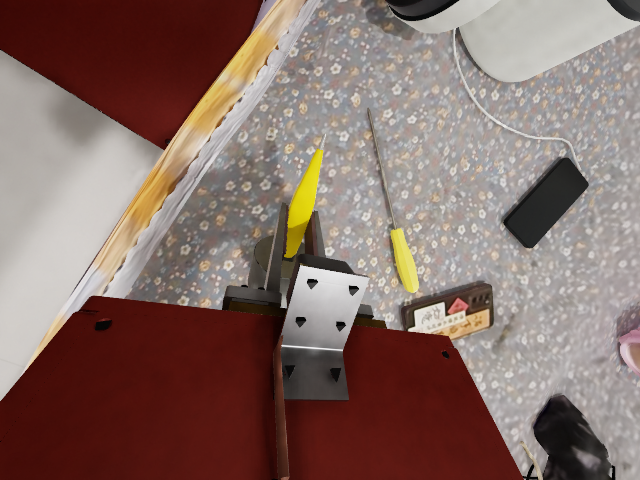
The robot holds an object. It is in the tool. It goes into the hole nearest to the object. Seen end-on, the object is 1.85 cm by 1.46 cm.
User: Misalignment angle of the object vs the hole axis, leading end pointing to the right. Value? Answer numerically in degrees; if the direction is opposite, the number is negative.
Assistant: 0.3

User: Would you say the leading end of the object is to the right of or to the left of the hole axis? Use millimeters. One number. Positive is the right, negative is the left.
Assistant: -0.2

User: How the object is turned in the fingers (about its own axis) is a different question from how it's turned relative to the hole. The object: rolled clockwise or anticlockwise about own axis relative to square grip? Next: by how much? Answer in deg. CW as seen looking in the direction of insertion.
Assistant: 3.9° clockwise
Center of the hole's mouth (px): [285, 254]
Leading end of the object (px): [286, 253]
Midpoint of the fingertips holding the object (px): [297, 216]
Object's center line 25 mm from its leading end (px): [292, 233]
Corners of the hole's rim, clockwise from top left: [276, 247], [296, 251], [295, 262], [274, 258]
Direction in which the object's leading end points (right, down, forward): [-0.32, 0.75, 0.58]
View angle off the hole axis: 47.6°
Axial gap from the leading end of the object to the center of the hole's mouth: 1.3 mm
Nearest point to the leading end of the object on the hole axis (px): [286, 253]
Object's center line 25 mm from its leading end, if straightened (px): [292, 233]
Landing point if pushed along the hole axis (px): [285, 254]
